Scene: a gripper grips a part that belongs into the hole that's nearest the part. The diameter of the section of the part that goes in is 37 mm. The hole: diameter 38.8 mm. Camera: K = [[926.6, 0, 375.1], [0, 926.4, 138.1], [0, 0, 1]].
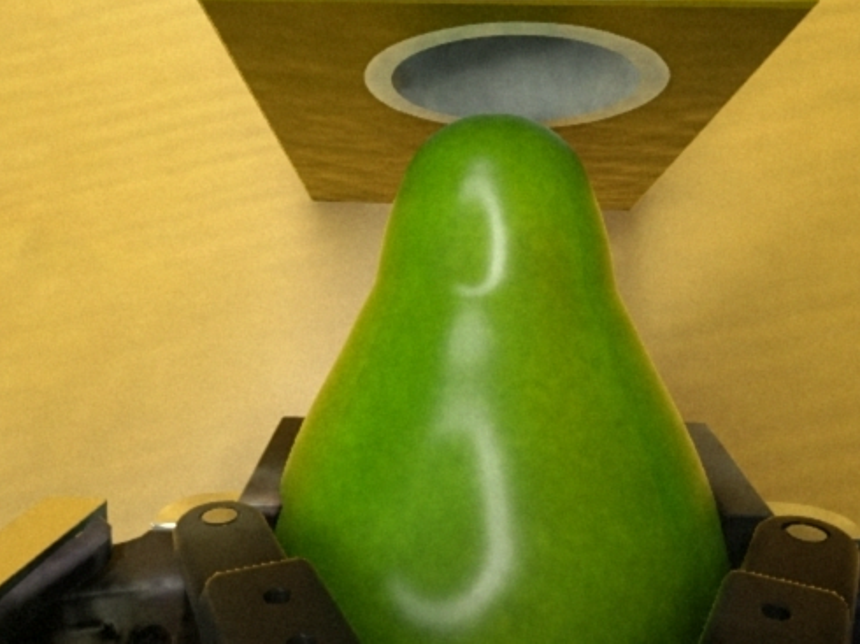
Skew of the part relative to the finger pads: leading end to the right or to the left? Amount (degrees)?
right, 1°
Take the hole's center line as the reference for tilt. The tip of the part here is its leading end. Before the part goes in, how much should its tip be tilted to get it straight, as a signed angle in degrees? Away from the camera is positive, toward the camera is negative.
+7°
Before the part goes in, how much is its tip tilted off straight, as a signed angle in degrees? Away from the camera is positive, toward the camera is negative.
-7°
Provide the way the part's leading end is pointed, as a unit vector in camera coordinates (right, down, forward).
[0.03, -0.98, 0.18]
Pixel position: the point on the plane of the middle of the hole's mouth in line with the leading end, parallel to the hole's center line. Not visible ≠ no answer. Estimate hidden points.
x=495, y=94
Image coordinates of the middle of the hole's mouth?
x=513, y=83
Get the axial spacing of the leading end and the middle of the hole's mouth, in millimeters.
4.1 mm
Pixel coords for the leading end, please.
x=494, y=117
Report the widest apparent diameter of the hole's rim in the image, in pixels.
250 px
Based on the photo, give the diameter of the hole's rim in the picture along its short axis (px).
86 px
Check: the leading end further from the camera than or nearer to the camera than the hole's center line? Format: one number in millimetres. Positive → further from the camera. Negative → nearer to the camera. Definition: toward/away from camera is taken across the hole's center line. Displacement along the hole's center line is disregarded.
+5.0
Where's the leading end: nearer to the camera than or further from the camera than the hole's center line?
further
